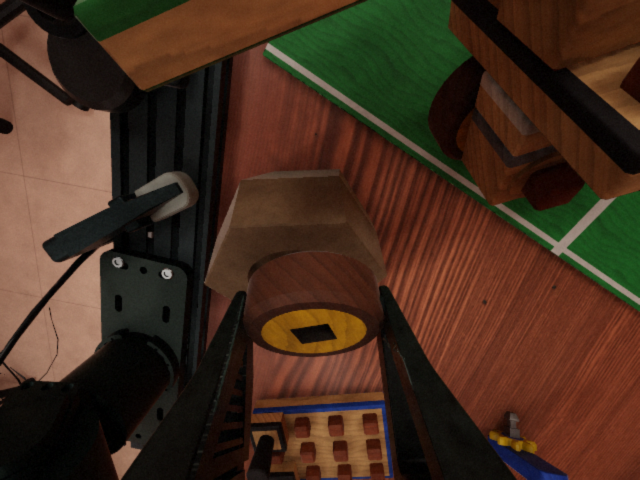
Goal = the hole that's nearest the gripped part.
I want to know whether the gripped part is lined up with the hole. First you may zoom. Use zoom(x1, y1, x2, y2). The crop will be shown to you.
zoom(170, 90, 510, 430)
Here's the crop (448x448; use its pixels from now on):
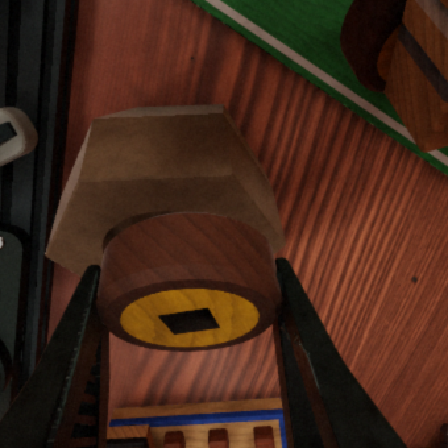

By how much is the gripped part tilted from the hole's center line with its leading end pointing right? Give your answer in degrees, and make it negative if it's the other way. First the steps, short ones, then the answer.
Leading end at [188, 259]
20 mm back along its center line: [190, 321]
If it were straight, that would be at [190, 321]
The difference has a component of 0.8 px left
At about 3.62 px/mm, that's 0.8 / 3.62 = 0.2 mm
Its back end leans asin(0.2 / 20) = 1° that way, so its leading end points right
Final answer: 1

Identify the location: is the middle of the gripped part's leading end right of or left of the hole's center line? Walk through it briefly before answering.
Leading end at [188, 259], hole at [166, 251]
Gap along the axis ≈ 24.4 mm
Pushed straight in, it lands at [186, 200]
Its miss has a component of 20.7 px right
Scale that way ≈ 2.58 px/mm
Offset = 20.7 / 2.58 = 8.0 mm
Final answer: Right

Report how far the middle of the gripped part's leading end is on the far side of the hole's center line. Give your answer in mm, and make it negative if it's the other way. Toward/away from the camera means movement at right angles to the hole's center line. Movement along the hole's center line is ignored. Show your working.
Leading end at [188, 259], hole at [166, 251]
Gap along the axis ≈ 24.4 mm
Pushed straight in, it lands at [186, 200]
Its miss has a component of 50.1 px closer to the camera
Scale that way ≈ 1.56 px/mm
Offset = 50.1 / 1.56 = 32.1 mm
Final answer: -32.1
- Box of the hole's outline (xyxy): [102, 211, 228, 282]
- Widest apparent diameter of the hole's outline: 126 px
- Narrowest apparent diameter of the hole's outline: 71 px
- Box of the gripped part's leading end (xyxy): [107, 208, 268, 296]
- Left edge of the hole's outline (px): [102, 252]
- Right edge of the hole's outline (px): [228, 250]
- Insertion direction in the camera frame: [-0.05, -0.74, 0.67]
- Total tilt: 1°
